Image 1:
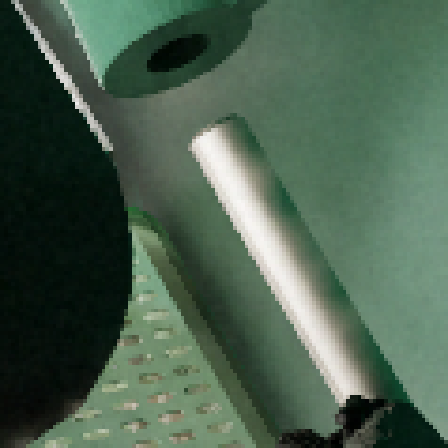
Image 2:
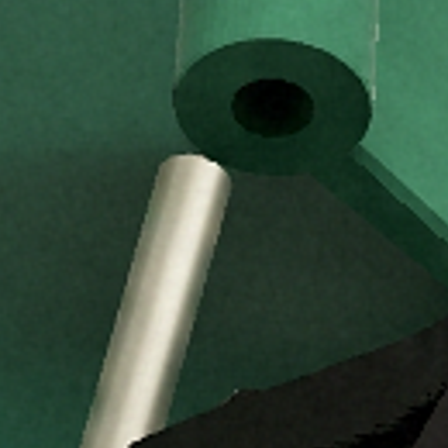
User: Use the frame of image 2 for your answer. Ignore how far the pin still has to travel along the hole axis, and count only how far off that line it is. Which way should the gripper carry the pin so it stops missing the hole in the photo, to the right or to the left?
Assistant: It should carry it to the right.
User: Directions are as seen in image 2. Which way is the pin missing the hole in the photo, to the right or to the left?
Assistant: It's missing it to the left.
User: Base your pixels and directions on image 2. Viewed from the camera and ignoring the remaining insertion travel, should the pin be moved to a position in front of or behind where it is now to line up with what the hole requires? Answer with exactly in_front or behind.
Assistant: in_front
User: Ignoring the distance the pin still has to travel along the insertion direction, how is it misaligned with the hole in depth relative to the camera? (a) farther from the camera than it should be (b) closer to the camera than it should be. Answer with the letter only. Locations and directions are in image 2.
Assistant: a
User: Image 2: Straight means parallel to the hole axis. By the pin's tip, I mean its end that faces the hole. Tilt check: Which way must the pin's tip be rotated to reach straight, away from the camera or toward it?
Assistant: The tip must be rotated 7° away from the camera.
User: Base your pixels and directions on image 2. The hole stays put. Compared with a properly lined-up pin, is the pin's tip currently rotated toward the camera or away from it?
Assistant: The tip is rotated 7° toward the camera.
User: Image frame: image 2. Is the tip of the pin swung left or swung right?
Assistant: It's swung right.
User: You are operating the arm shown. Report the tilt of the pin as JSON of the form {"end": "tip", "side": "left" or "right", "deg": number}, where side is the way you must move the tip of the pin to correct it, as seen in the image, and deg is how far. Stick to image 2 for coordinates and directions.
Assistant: {"end": "tip", "side": "left", "deg": 9}
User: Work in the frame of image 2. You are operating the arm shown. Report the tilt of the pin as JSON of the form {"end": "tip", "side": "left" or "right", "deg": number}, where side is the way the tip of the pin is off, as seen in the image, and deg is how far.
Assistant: {"end": "tip", "side": "right", "deg": 9}
